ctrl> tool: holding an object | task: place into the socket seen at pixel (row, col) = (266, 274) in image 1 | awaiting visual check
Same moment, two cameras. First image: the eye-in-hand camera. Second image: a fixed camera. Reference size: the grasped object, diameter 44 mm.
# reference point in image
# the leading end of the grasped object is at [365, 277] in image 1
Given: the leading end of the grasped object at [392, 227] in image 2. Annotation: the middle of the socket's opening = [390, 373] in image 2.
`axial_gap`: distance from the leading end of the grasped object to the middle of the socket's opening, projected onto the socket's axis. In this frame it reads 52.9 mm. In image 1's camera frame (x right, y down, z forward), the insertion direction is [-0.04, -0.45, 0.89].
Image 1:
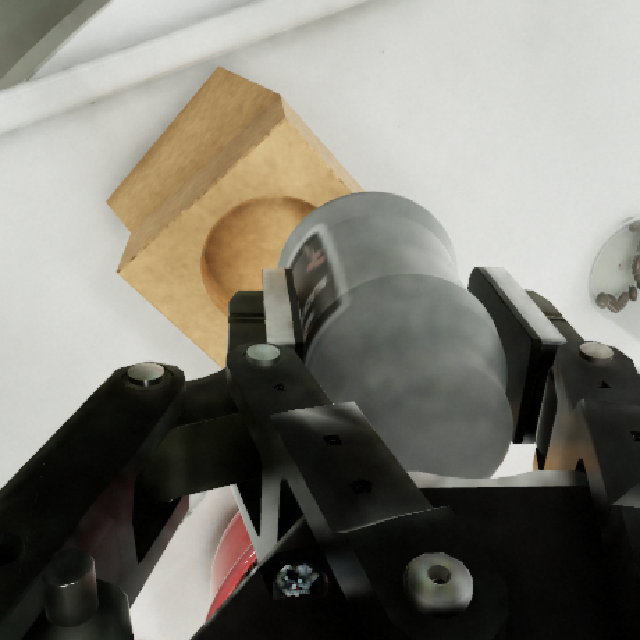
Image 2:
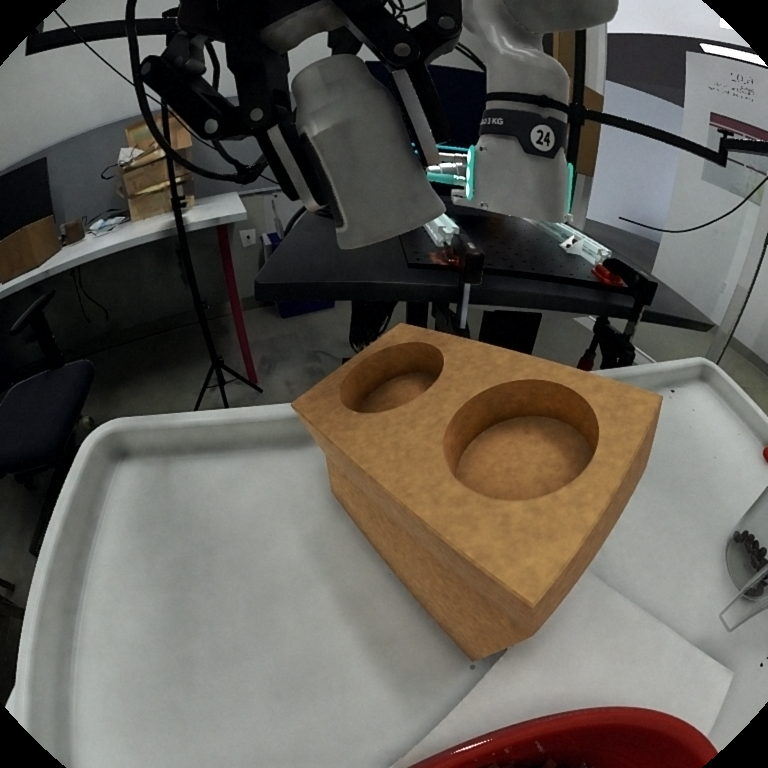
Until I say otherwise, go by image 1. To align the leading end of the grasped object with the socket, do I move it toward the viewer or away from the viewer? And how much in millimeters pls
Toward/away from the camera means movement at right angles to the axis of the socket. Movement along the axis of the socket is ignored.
Away, 14.0 mm
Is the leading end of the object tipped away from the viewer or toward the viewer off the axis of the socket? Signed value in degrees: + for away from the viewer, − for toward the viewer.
0.2
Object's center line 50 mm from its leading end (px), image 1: [406, 383]
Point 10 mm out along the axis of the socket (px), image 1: [275, 279]
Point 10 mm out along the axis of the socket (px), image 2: [381, 354]
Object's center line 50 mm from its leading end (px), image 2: [344, 111]
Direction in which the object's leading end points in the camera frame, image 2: [0.35, 0.77, 0.53]
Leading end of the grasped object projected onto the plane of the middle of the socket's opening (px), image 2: [434, 338]
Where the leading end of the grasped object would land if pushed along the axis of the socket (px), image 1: [340, 208]
